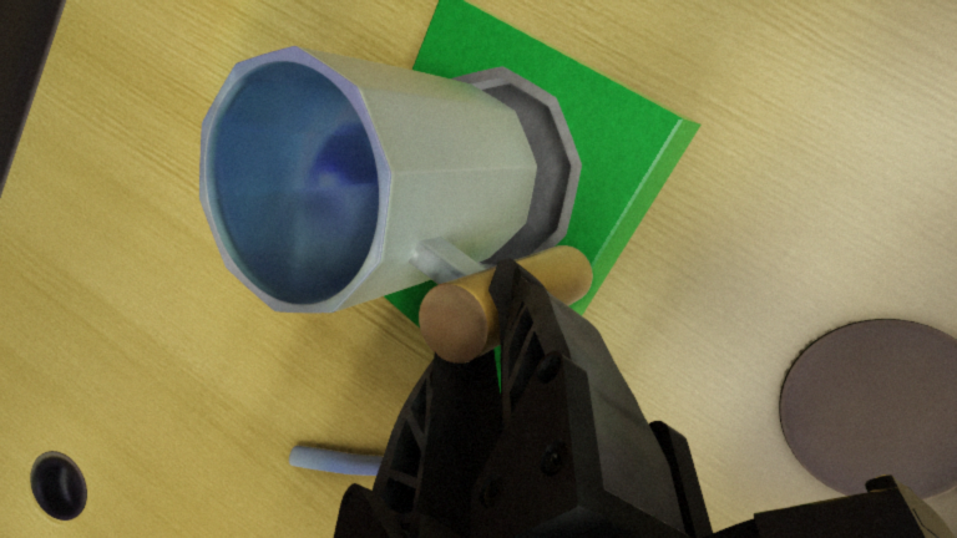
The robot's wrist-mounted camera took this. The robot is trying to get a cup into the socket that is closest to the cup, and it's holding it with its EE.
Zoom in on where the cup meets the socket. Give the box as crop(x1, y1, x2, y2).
crop(190, 0, 690, 500)
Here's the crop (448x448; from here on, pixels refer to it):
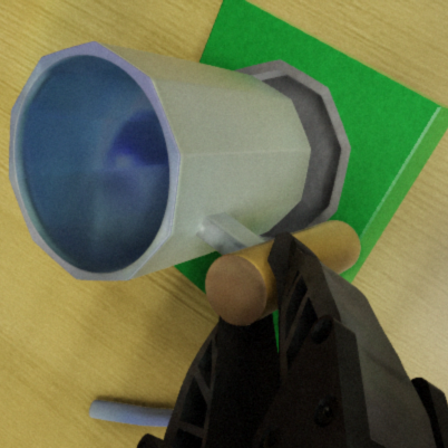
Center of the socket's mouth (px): (262,159)
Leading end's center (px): (239,157)
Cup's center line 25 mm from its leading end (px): (211,159)
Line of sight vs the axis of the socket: 33°
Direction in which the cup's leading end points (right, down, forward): [0.49, -0.17, 0.86]
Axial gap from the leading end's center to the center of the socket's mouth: 4.6 mm
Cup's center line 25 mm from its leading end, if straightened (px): (208,157)
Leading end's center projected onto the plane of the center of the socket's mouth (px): (244,157)
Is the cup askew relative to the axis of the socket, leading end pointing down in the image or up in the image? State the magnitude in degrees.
2° up
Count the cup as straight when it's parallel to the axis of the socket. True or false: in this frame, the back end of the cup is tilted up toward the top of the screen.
False
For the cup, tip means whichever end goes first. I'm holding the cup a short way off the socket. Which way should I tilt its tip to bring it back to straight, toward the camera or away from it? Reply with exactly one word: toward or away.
toward
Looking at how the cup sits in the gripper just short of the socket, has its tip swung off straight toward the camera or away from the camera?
Its tip has swung 4° away from the camera.
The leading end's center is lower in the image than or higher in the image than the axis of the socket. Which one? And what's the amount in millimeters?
0.7 mm higher
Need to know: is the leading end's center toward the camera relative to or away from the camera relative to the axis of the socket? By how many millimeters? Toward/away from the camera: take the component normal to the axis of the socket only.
11.1 mm away
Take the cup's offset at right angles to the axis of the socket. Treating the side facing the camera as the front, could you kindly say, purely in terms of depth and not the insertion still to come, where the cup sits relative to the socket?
Behind it
